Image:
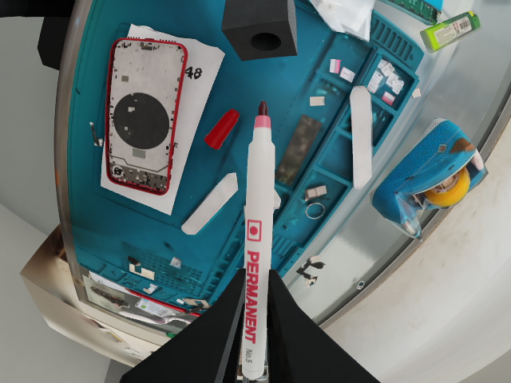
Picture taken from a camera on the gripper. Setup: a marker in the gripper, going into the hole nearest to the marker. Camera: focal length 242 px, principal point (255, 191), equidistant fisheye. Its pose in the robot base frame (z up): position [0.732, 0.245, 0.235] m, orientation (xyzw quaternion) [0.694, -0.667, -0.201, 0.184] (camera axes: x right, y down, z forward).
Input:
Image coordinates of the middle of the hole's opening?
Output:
(265, 42)
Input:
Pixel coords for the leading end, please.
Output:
(263, 100)
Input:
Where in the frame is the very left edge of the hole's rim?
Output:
(250, 41)
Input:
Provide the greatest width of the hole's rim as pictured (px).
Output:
31
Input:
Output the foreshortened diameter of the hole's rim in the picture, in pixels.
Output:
18
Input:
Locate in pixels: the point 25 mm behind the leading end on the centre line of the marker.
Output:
(261, 153)
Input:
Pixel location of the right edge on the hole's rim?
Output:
(281, 43)
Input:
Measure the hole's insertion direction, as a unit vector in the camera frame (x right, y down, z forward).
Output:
[0.04, -1.00, 0.05]
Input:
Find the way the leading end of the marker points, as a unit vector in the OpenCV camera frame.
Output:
[0.04, -1.00, -0.02]
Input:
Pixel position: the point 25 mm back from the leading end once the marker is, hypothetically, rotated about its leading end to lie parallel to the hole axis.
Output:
(261, 152)
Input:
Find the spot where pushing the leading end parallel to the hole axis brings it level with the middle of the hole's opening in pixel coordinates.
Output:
(265, 41)
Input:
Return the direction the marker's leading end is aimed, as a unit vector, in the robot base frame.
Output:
[0.86, 0.01, -0.50]
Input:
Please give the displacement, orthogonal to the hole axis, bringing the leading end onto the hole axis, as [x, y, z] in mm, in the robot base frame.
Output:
[-0.1, -0.2, -0.2]
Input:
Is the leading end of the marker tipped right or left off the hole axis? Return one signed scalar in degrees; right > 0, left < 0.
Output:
-0.4
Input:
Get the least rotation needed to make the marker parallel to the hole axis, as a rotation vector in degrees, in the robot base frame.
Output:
[0, 4, 0]
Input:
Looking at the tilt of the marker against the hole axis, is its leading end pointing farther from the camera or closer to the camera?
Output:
closer
